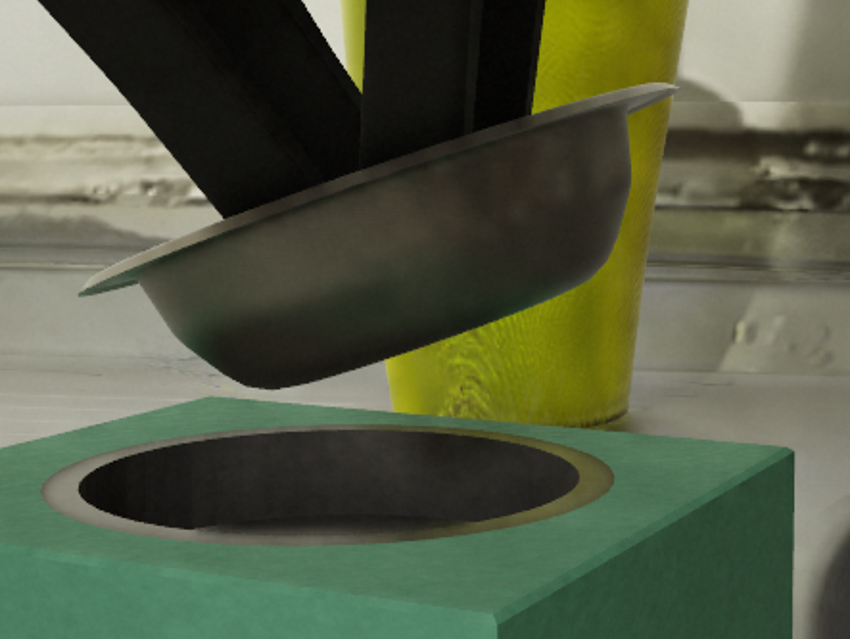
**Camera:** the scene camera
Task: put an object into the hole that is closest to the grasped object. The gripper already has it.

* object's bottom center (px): (433, 336)
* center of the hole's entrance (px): (332, 475)
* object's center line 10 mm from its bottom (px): (403, 251)
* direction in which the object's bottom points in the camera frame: [0.33, 0.94, 0.02]
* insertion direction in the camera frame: [0.00, 1.00, 0.09]
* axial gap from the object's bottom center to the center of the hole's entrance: 15.2 mm
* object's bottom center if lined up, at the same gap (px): (331, 338)
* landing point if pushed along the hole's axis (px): (433, 471)
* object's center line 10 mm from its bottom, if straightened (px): (432, 246)
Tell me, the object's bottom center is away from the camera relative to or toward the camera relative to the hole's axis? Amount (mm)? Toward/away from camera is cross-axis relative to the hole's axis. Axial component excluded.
away, 1.0 mm
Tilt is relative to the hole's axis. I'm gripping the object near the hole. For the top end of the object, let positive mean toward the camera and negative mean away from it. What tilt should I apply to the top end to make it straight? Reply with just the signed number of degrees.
5.5
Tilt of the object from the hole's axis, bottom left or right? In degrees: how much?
right, 18.7 degrees
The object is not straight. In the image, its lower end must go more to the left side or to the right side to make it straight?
left
